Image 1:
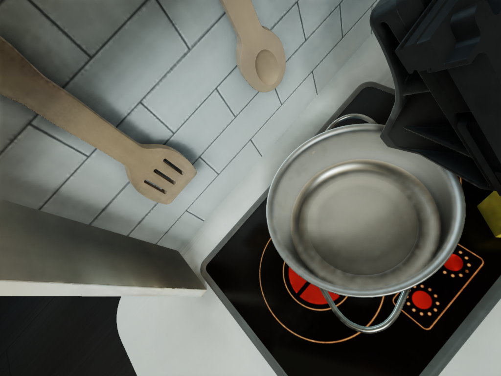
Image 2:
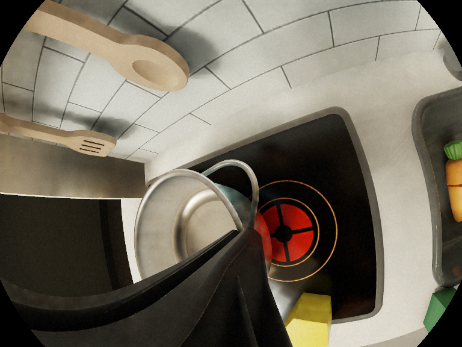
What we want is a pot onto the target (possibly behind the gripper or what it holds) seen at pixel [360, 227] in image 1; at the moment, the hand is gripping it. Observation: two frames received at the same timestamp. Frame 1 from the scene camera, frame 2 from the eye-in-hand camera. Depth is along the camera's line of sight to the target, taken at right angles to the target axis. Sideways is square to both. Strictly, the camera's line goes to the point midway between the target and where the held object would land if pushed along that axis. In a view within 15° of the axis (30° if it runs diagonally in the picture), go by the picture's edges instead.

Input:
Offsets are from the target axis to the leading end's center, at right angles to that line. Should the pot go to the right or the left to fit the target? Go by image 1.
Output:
It should go to the right.
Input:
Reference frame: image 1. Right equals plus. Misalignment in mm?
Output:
-2.3 mm
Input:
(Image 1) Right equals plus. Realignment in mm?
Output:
2.3 mm
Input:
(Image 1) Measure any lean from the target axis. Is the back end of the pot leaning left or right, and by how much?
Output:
Left, 3°
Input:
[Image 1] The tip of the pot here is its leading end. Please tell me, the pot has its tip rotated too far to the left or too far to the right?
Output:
Too far to the right.
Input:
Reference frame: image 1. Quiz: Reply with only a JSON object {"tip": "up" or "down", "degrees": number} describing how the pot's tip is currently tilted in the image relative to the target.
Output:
{"tip": "down", "degrees": 2}
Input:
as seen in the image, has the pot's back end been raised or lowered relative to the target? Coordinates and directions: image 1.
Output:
it's been raised.
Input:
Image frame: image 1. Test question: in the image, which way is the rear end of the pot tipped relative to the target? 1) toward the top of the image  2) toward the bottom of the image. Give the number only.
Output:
1
